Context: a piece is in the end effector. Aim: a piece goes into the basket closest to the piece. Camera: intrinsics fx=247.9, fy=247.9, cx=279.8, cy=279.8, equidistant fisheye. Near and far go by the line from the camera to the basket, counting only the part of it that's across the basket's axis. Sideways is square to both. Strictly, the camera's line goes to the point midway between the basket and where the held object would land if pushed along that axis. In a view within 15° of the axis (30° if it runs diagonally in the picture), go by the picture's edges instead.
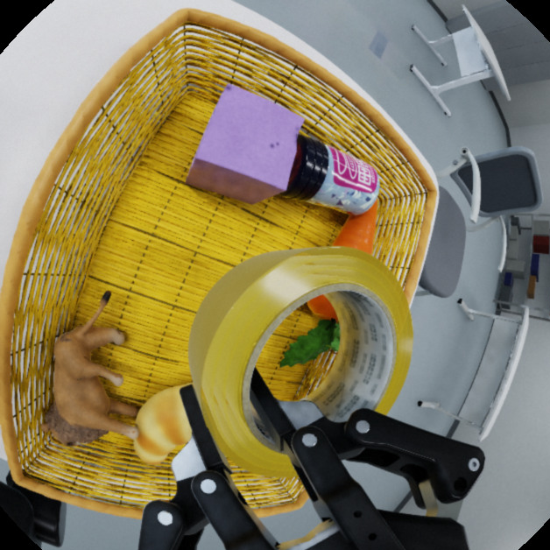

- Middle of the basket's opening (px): [251, 329]
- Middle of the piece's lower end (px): [287, 348]
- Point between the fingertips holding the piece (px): [218, 384]
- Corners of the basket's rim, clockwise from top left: [203, 2], [435, 188], [300, 510], [20, 481]
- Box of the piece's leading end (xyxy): [188, 250, 359, 428]
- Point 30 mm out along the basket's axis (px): [274, 347]
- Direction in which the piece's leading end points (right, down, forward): [-0.43, -0.07, 0.90]
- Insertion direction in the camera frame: [-0.46, -0.12, 0.88]
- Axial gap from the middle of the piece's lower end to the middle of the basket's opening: 11.3 mm
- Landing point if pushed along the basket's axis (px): [278, 342]

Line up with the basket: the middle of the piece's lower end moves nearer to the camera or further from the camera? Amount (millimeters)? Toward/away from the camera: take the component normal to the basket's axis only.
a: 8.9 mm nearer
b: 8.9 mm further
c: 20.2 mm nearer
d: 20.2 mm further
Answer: c

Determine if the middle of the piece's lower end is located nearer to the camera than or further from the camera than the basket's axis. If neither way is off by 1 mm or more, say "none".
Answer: Further

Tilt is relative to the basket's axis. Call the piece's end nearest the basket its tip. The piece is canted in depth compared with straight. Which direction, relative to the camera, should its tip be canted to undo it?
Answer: Toward the camera
